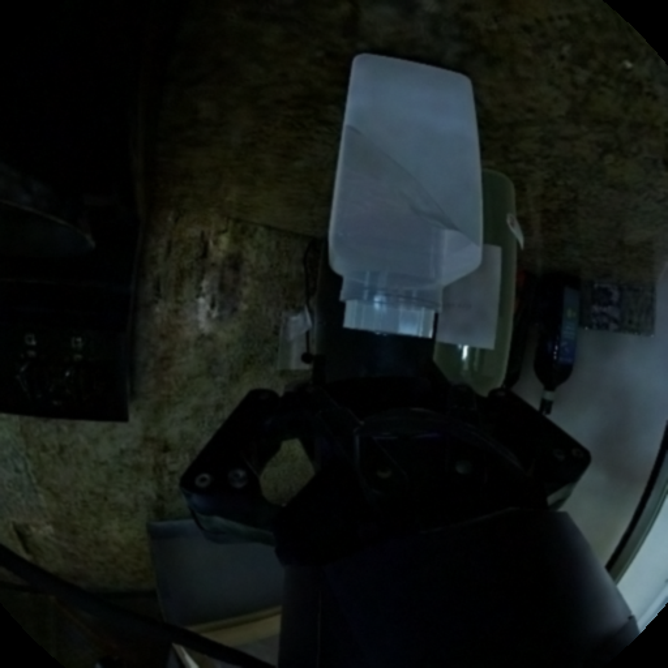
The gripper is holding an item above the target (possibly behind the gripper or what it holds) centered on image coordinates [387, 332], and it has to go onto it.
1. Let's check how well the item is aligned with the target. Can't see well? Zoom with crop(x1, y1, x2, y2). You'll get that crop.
crop(270, 270, 460, 460)
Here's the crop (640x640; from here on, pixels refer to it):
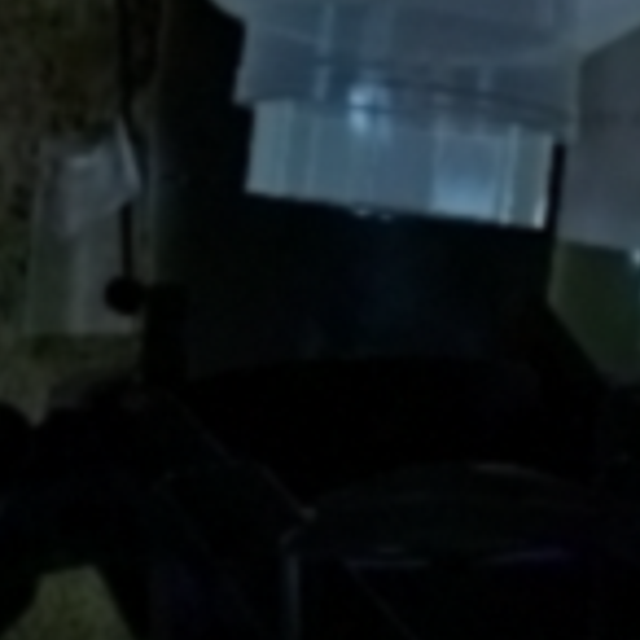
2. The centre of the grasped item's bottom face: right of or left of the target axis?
Left
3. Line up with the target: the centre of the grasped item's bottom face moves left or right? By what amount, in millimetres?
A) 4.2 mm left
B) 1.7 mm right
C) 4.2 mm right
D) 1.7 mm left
B
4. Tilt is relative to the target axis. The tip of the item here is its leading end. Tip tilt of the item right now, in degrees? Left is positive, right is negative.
+10°
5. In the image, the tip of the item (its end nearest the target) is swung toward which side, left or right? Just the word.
left
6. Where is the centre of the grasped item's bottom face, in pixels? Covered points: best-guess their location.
[361, 387]
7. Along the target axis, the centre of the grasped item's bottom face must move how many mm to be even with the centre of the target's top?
28.0 mm
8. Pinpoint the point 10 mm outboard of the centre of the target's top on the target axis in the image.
[388, 269]
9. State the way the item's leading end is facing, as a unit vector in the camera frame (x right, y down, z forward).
[0.00, -0.95, 0.32]
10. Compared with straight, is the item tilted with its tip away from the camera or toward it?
It's tilted with its tip away from the camera.
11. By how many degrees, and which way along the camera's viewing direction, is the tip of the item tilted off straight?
20° away from the camera
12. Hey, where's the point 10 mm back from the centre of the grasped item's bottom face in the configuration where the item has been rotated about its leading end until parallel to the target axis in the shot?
[352, 449]
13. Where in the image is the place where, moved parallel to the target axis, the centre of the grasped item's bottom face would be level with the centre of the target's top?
[384, 208]
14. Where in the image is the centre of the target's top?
[395, 208]
